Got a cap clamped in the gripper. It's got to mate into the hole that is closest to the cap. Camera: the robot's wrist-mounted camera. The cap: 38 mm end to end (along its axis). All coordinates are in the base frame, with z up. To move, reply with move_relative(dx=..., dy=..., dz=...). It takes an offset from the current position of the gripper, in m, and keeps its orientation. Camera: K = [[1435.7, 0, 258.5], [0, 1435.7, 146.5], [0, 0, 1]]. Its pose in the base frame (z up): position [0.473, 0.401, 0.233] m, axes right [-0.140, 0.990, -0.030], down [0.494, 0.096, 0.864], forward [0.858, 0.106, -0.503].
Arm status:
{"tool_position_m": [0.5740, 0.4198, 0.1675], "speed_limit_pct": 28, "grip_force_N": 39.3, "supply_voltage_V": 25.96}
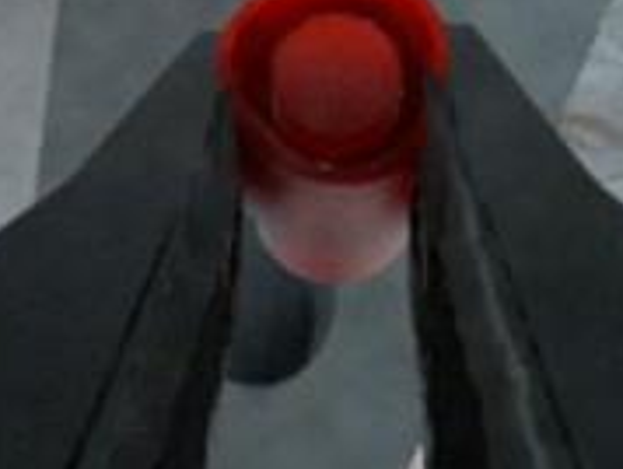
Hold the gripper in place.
move_relative(dx=0.0000, dy=0.0000, dz=0.0000)
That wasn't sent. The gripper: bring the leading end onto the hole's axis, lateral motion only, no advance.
move_relative(dx=0.0004, dy=-0.0031, dz=0.0017)
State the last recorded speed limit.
28%
